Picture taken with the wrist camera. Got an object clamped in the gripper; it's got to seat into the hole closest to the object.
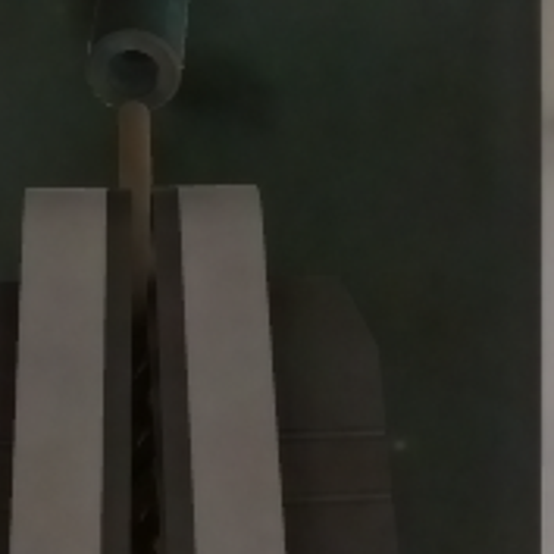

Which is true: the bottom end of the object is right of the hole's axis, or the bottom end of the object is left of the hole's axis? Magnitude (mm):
0.5 mm right

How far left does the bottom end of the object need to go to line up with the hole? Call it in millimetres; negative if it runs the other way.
0.5

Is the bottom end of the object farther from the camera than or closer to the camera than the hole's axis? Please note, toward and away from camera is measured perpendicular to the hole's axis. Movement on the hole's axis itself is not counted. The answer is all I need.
Farther

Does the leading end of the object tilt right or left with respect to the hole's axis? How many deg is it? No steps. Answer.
5° left

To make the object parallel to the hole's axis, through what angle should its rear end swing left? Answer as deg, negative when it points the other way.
5

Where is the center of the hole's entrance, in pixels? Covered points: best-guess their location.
(132, 74)

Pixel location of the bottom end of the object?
(133, 112)

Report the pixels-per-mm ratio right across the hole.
12.1

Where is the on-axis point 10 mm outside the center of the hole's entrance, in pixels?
(124, 138)

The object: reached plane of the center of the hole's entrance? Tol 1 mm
No

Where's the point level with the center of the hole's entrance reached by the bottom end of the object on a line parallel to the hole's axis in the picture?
(136, 90)

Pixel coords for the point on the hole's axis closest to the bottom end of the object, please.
(130, 95)
